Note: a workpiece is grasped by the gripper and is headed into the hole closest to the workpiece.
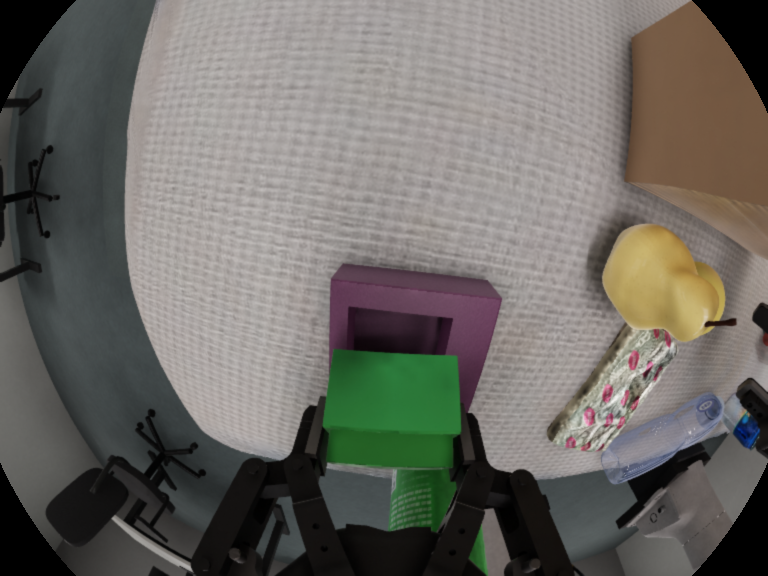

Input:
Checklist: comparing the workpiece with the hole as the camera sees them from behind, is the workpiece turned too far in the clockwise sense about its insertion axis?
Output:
No
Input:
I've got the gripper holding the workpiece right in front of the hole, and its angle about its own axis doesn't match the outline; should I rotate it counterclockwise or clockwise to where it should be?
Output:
Rotate it 2° clockwise.
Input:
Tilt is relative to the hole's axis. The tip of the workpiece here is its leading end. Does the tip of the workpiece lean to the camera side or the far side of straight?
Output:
It leans to the camera side, by 32°.
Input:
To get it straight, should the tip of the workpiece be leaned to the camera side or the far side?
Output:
Lean it 32° to the far side.
